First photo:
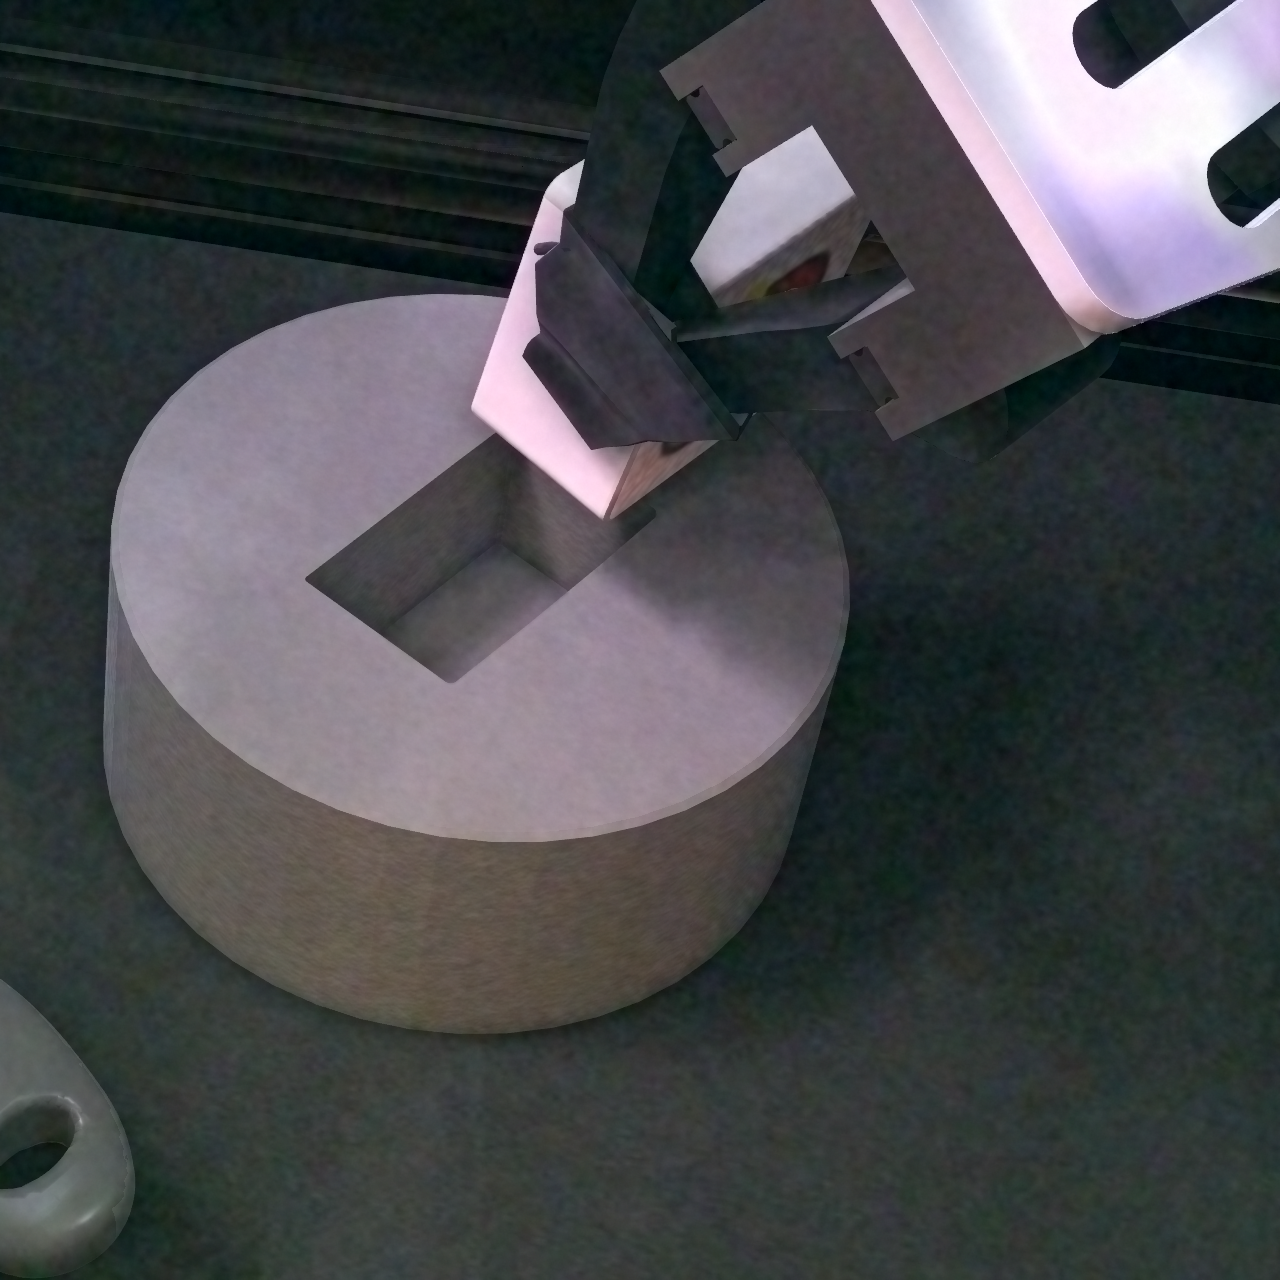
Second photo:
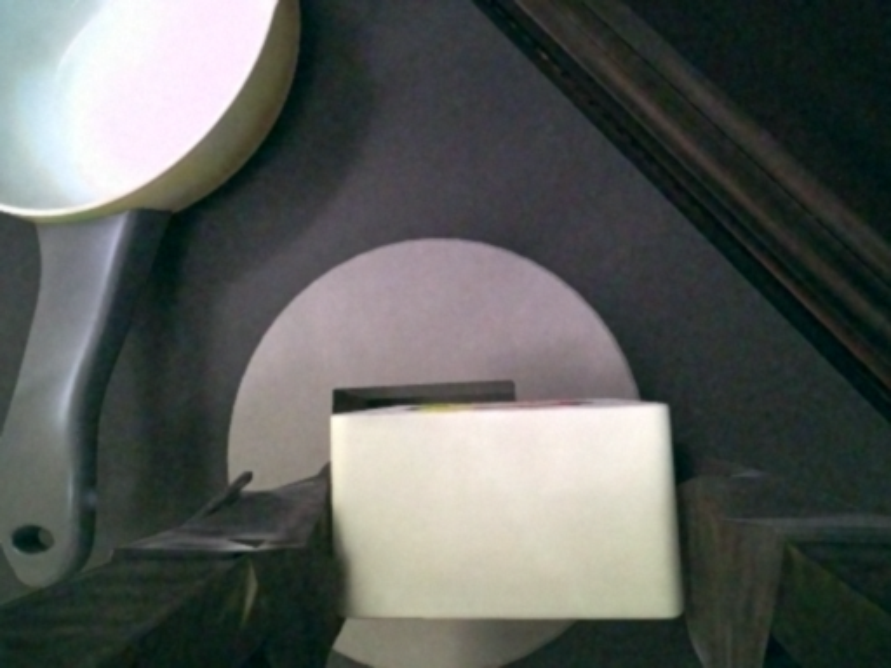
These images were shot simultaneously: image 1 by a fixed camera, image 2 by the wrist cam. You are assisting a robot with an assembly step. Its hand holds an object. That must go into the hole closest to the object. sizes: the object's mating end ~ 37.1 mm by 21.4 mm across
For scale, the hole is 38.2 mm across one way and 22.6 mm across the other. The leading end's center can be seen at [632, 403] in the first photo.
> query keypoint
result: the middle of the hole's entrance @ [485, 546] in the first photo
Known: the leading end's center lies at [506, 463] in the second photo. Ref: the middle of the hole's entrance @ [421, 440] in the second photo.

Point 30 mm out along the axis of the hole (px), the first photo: [514, 361]
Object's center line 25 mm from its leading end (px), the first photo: [696, 251]
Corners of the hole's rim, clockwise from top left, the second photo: [332, 388], [514, 379], [520, 497], [330, 499]
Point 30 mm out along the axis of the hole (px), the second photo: [374, 434]
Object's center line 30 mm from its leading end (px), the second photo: [503, 499]
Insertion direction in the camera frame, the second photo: [0.20, 0.21, 0.96]
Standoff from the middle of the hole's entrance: 14.6 mm
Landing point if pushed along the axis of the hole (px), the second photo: [513, 463]
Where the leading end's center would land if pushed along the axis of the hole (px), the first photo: [615, 490]

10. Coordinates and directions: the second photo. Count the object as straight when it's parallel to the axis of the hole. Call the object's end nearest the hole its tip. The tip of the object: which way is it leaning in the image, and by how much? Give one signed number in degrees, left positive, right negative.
5°

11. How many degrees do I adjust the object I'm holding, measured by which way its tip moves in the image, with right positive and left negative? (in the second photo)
5°

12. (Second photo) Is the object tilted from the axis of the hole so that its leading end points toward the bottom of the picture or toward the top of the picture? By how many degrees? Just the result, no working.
Up, 7 degrees

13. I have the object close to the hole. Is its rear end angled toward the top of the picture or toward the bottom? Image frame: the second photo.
Bottom

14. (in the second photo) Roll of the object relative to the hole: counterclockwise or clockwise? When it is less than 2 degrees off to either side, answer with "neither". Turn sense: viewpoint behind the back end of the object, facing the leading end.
neither

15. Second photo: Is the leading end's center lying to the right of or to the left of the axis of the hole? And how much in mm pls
Right, 18.2 mm

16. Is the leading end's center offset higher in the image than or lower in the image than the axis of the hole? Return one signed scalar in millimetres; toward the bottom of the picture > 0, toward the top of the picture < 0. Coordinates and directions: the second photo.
4.5

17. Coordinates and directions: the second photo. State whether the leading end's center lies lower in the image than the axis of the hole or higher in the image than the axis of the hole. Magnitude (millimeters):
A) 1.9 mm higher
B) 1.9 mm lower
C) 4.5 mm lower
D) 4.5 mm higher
C

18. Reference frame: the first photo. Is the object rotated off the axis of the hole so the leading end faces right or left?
Left

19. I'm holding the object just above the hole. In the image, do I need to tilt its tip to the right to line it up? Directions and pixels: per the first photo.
Yes
